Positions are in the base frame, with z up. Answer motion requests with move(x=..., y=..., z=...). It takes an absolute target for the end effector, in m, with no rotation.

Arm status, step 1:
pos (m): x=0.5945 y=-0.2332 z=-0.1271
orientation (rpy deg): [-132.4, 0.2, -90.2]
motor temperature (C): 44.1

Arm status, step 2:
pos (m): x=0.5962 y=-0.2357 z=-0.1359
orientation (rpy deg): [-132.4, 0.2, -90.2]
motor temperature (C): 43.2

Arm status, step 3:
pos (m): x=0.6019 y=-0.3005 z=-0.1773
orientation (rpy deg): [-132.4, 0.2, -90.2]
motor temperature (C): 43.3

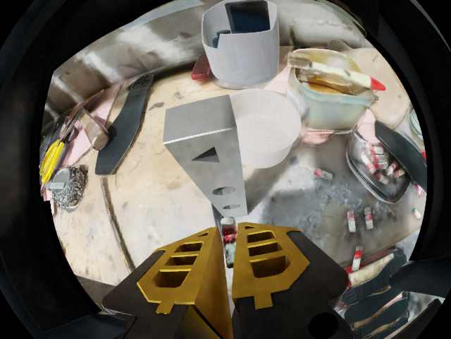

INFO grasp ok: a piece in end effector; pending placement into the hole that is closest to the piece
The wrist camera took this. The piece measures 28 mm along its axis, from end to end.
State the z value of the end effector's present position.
-0.1773
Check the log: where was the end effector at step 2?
x=0.5962 y=-0.2357 z=-0.1359
